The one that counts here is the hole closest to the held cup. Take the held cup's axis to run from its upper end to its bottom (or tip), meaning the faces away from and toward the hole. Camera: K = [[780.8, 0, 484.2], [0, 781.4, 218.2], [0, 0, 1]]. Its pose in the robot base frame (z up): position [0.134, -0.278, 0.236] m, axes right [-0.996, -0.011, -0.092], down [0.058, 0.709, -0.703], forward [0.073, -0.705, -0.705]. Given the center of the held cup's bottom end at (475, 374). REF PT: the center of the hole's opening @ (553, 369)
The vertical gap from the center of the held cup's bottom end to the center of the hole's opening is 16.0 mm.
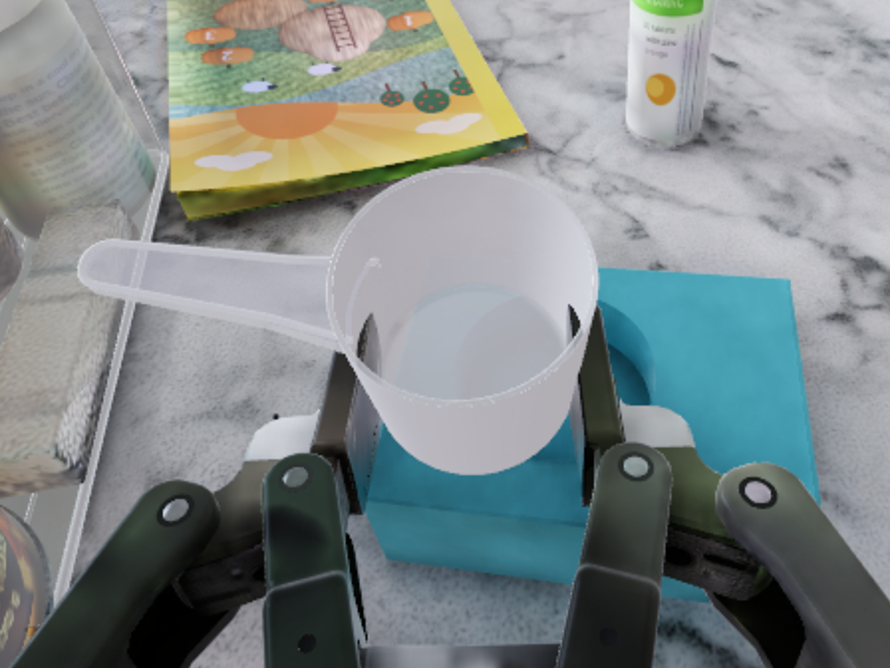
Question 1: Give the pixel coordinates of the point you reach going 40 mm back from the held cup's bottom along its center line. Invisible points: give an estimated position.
(464, 294)
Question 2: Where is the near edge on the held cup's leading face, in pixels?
(482, 476)
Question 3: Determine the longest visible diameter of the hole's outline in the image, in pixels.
202 px
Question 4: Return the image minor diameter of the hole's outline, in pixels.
170 px
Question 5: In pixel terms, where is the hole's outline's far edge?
(541, 291)
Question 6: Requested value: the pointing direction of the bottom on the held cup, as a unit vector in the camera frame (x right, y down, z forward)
[0.04, 0.53, 0.85]
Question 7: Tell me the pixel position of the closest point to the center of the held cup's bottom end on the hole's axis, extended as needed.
(551, 329)
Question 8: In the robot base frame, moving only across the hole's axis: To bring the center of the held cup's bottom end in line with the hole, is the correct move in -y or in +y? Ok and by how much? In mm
-y, 11.3 mm
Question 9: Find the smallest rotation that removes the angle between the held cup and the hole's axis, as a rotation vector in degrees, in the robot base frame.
[13, 3, 0]
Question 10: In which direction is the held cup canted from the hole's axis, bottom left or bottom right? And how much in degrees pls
Left, 2°
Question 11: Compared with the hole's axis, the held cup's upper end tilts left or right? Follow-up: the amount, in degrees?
Right, 2°
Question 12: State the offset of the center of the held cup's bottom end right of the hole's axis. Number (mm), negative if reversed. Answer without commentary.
-18.3
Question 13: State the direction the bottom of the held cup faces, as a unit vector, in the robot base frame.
[0.05, -0.23, -0.97]
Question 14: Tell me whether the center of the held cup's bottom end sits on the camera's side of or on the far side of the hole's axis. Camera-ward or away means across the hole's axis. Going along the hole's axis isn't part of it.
Camera's side
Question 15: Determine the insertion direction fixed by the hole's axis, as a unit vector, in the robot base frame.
[0.00, 0.00, -1.00]
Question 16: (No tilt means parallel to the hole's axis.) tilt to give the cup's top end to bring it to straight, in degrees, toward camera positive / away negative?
-13°
